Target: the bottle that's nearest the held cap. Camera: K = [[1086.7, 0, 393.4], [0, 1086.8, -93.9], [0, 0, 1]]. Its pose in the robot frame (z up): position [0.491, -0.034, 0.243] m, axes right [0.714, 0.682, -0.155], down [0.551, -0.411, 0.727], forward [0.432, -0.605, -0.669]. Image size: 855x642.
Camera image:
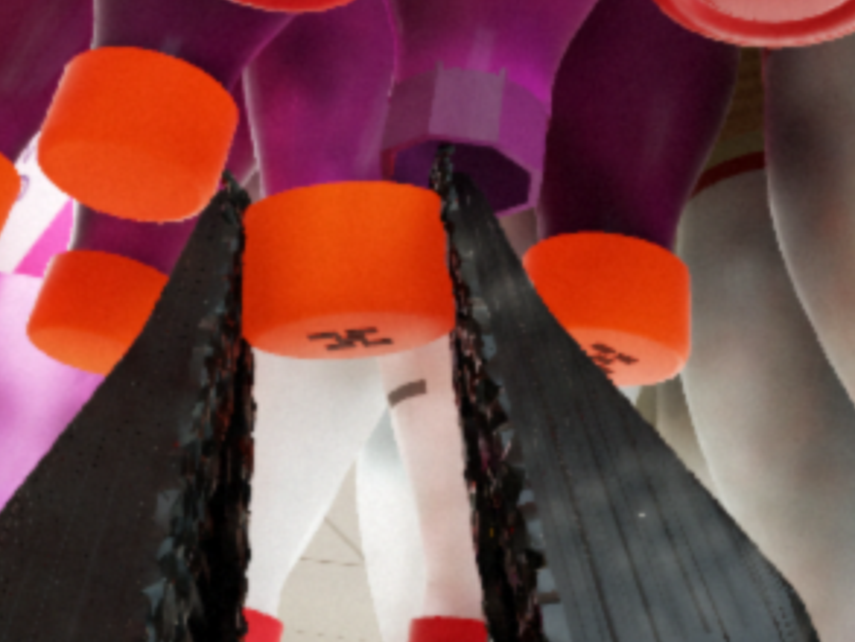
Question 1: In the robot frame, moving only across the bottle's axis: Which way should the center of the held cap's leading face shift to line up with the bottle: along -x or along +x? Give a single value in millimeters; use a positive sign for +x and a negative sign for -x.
11
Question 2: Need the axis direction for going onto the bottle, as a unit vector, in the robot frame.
[0.00, 0.00, -1.00]
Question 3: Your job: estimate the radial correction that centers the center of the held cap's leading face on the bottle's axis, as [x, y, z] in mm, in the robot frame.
[11.1, 10.4, 0.0]
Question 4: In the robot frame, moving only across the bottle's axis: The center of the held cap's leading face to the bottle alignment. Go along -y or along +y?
+y
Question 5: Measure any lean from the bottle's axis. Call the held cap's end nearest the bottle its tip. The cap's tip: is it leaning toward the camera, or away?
toward
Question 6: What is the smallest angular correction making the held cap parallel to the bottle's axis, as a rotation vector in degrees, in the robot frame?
[3, -15, 0]
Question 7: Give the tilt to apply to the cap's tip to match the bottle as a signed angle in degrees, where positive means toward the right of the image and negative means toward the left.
+14°
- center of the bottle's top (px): [459, 179]
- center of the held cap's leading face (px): [345, 219]
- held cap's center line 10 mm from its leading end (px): [348, 292]
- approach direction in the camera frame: [0.16, -0.73, 0.67]
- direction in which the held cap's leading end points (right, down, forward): [-0.07, -0.83, 0.56]
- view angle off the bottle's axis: 61 degrees
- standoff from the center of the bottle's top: 9 mm
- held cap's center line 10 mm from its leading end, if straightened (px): [331, 288]
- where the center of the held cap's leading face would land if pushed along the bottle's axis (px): [356, 164]
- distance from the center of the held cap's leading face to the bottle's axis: 15 mm
